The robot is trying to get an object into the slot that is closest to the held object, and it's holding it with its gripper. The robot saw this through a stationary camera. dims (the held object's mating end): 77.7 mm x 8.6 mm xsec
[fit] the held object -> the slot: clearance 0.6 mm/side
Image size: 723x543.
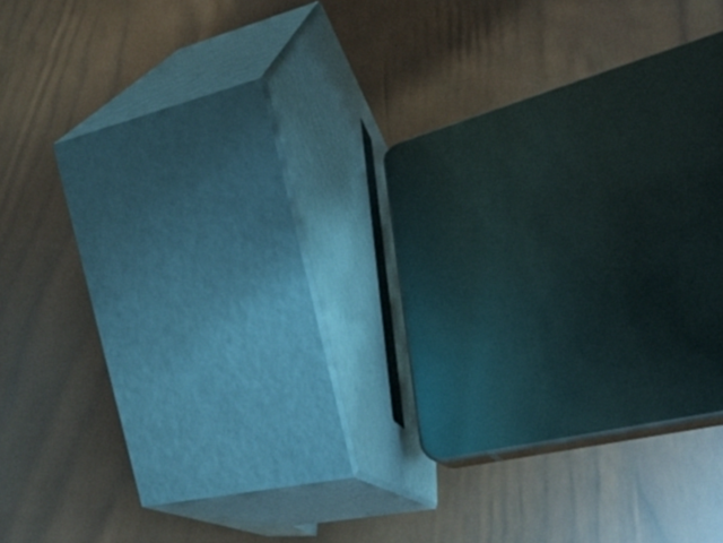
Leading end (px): [404, 291]
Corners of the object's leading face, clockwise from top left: [381, 151], [393, 170], [433, 465], [419, 458]
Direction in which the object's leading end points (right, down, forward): [-0.92, 0.26, 0.31]
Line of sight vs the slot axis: 78 degrees
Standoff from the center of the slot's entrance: 4.7 mm
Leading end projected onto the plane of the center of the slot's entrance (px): [384, 295]
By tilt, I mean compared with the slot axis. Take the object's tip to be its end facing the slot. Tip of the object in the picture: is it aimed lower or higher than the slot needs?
lower
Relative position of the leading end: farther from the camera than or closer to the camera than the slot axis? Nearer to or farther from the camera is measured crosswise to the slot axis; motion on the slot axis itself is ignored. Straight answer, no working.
Closer
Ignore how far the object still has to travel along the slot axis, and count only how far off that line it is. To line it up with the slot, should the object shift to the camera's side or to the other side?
the other side
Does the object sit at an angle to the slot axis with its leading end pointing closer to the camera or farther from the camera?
Farther
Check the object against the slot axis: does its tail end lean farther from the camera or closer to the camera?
Closer
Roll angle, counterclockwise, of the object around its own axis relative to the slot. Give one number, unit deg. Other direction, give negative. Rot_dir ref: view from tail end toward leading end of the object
-1
